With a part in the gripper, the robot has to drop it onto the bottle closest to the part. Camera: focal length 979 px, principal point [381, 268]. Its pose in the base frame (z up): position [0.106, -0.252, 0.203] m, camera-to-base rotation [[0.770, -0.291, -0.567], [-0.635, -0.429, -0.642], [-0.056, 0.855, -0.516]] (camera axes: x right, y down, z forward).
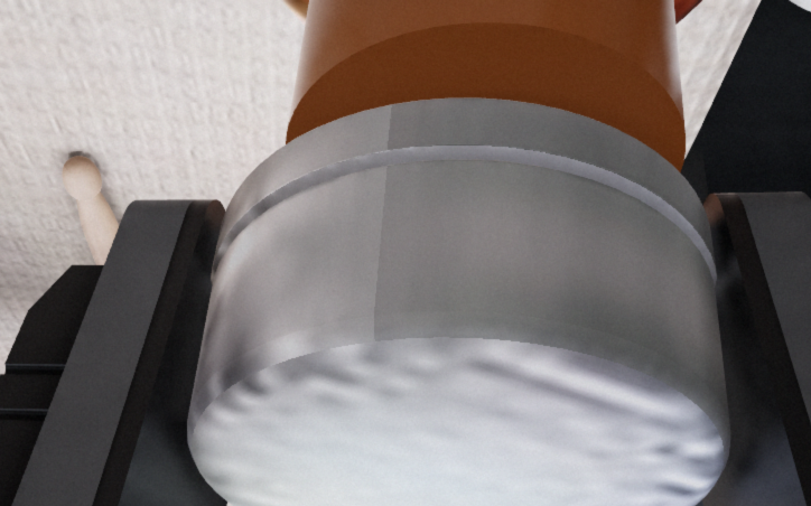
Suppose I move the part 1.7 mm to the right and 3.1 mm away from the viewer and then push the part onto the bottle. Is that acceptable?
Not yet. That move goes the wrong way. Swing the part's back end 4 degrees away from the viewer, pivoting on its leading end. Move the part 1.7 mm to the right and 3.1 mm toward the viewer. Then push it straight on.
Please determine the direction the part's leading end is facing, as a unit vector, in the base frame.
[-0.06, -0.06, -1.00]
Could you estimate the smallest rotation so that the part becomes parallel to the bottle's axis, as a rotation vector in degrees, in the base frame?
[3, -3, 0]
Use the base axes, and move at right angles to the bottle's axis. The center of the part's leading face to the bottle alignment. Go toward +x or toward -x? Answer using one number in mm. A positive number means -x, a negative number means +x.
-3.2
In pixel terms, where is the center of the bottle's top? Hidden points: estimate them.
[481, 166]
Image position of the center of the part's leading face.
[460, 269]
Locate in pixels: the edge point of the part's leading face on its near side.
[459, 94]
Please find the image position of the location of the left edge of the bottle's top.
[285, 166]
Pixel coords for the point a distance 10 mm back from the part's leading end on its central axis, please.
[459, 371]
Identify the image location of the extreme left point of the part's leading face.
[224, 268]
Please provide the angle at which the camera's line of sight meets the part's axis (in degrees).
54 degrees
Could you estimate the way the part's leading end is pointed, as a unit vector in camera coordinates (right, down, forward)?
[0.05, -0.81, 0.58]
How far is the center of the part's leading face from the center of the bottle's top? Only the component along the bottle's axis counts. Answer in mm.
8.5 mm
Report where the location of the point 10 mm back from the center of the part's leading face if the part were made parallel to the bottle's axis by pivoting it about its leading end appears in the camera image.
[458, 376]
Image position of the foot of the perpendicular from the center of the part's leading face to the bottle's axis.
[481, 249]
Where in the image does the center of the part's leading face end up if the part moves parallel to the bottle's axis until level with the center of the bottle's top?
[461, 187]
